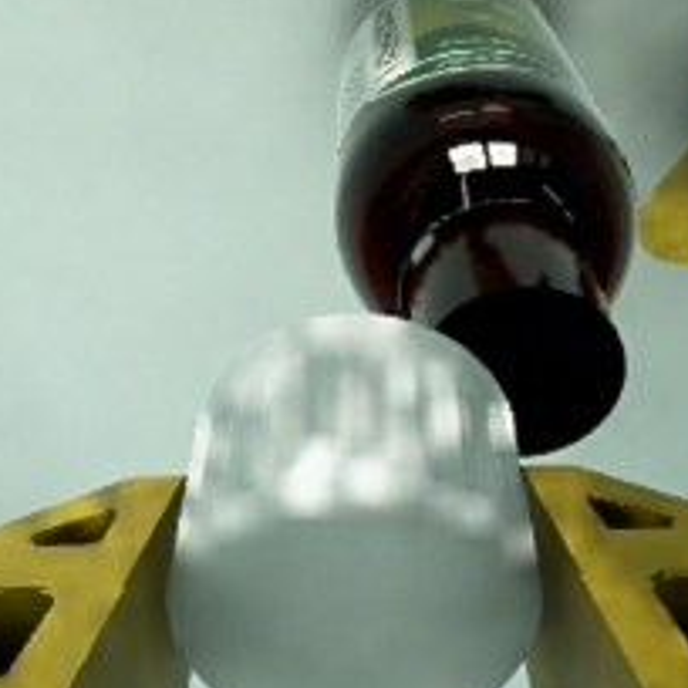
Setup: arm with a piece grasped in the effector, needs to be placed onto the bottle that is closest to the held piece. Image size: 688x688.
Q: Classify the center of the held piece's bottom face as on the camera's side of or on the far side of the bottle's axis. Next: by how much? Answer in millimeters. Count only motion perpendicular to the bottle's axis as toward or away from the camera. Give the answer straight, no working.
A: camera's side, 13.8 mm
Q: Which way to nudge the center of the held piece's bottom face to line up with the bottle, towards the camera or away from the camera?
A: away
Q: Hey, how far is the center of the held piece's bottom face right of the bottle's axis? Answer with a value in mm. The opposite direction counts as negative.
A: -18.5
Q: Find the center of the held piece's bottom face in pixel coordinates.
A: [355, 443]
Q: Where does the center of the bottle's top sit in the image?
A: [521, 375]
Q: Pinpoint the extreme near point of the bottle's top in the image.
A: [513, 285]
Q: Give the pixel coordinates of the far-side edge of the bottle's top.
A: [528, 458]
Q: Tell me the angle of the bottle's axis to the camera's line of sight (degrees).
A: 38°
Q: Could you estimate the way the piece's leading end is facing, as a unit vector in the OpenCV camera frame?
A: [0.01, -0.42, 0.91]
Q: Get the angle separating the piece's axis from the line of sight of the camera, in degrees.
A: 42°
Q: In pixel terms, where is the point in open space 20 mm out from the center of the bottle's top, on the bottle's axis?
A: [550, 493]
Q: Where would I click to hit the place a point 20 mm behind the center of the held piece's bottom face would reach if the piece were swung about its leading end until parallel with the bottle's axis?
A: [354, 621]
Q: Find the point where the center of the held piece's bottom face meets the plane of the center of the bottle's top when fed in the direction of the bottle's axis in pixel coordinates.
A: [356, 297]
